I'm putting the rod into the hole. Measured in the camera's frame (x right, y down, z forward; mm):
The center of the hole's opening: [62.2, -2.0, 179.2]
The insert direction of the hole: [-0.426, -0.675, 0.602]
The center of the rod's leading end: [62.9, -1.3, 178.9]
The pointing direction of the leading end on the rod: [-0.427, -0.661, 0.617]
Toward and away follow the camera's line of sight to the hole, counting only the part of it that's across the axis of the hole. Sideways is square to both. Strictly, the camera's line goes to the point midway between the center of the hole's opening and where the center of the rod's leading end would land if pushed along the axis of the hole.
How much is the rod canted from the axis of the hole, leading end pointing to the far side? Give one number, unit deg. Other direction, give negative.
1
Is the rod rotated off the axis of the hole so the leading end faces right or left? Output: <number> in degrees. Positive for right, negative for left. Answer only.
-1
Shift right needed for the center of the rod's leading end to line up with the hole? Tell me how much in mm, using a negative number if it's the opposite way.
-0.1
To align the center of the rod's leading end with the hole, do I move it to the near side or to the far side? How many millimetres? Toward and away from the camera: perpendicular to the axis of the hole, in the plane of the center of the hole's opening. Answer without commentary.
0.4 mm to the near side
